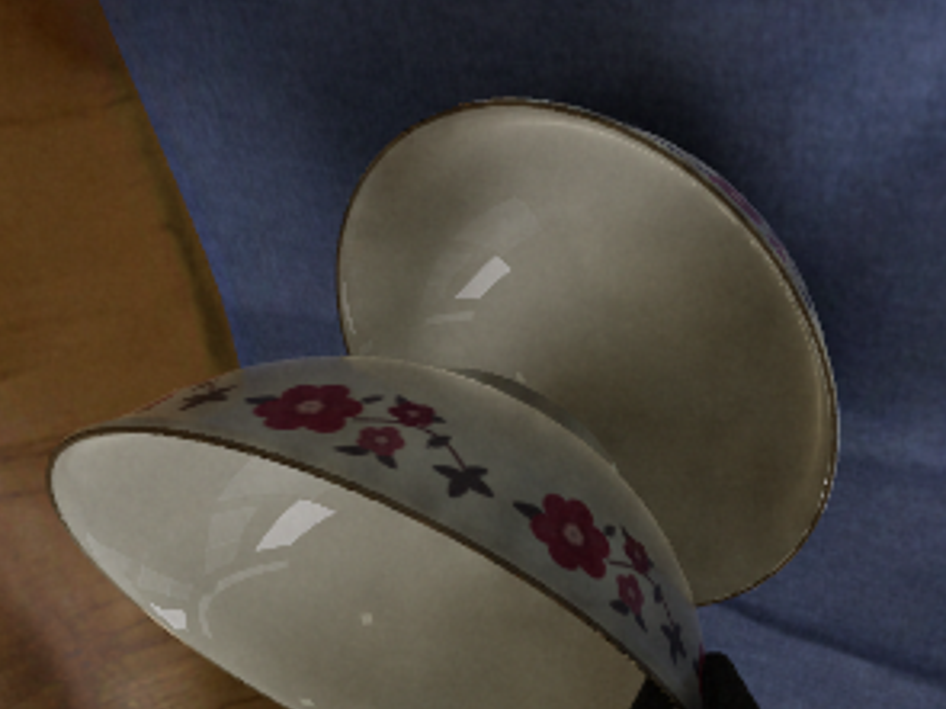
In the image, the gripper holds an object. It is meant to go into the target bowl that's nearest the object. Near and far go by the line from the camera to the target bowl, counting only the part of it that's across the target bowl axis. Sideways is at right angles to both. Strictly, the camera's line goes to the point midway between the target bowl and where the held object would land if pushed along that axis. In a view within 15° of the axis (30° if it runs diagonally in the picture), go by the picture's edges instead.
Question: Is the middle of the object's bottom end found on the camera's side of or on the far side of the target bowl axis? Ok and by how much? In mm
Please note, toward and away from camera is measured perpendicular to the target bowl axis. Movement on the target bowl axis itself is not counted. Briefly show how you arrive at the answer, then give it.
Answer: Leading end at [507, 458], target bowl at [563, 397]
Gap along the axis ≈ 13.0 mm
Pushed straight in, it lands at [550, 416]
Its miss has a component of 22.5 px away from the camera
Scale that way ≈ 4.27 px/mm
Offset = 22.5 / 4.27 = 5.3 mm
=> far side, 5.3 mm
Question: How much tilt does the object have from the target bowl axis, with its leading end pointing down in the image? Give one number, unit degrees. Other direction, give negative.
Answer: -13
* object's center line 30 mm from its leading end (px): [413, 619]
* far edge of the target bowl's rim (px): [450, 509]
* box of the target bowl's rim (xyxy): [345, 114, 826, 603]
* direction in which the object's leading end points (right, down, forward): [0.33, -0.75, 0.57]
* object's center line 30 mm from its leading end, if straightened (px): [383, 581]
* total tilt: 15°
